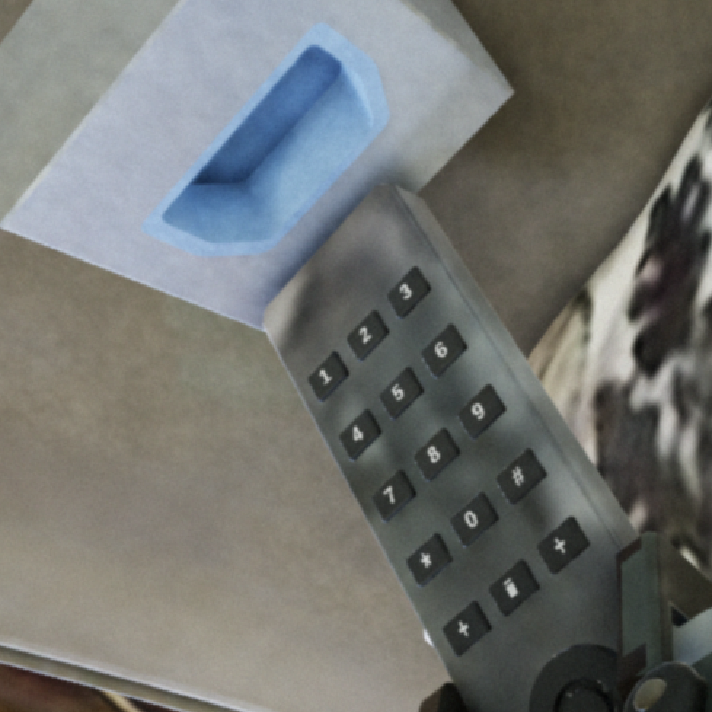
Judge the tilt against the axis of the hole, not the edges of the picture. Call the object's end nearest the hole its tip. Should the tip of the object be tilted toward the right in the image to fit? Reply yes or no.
yes
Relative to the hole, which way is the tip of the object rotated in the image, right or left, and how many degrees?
Left, 4 degrees
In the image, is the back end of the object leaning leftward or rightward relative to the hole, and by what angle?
Rightward, 4°
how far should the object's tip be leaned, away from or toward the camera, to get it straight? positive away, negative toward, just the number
+6°
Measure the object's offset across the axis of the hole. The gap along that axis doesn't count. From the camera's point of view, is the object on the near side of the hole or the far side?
The far side.
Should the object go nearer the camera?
Yes
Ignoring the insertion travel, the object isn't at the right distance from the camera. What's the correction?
Bring it closer to the camera.
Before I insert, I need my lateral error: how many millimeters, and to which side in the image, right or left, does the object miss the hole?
3.8 mm, right
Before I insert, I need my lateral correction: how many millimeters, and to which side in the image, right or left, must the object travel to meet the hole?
3.8 mm, left
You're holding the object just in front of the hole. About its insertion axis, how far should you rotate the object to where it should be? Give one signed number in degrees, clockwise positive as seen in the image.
+2°
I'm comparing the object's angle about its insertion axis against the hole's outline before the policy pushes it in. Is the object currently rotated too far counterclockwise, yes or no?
Yes.
